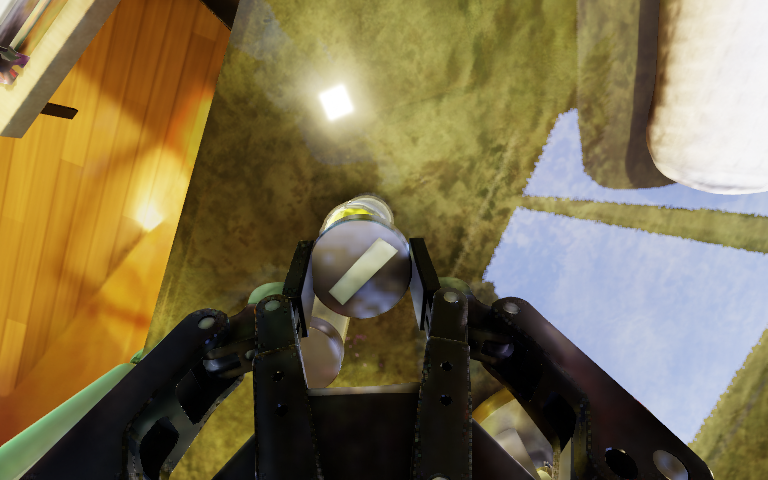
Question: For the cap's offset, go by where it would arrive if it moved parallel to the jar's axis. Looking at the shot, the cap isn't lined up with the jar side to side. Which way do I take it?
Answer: Left
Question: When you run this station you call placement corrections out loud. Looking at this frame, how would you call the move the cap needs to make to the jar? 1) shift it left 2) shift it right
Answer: 1
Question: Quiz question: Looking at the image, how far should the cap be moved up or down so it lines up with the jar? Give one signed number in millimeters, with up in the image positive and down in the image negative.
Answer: +4.3 mm
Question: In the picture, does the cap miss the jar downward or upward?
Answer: It misses downward in the picture.
